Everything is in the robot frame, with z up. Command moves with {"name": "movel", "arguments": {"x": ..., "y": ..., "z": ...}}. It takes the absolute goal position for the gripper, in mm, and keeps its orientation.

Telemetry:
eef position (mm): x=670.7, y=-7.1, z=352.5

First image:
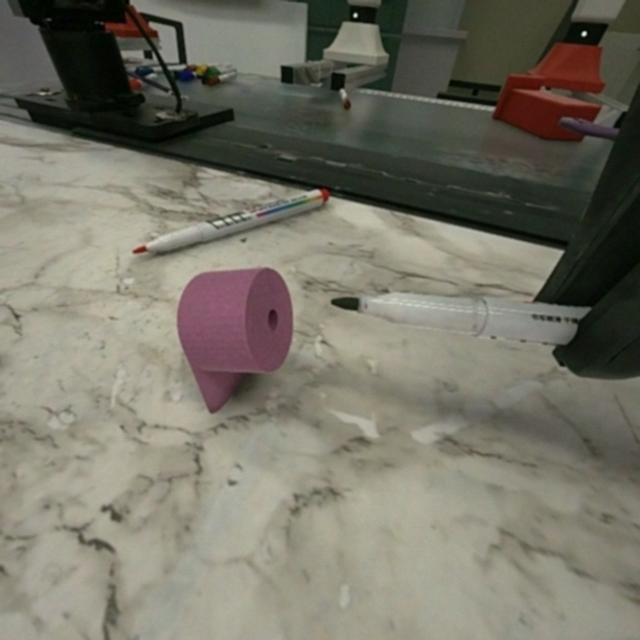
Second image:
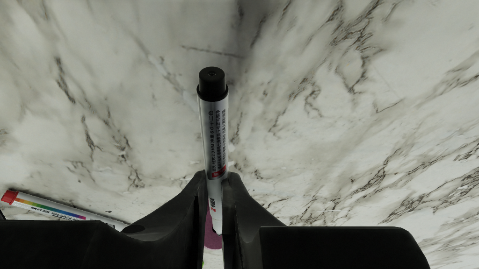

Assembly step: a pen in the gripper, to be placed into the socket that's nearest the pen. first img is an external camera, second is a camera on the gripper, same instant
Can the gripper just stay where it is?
{"name": "movel", "arguments": {"x": 670.7, "y": -7.1, "z": 352.5}}
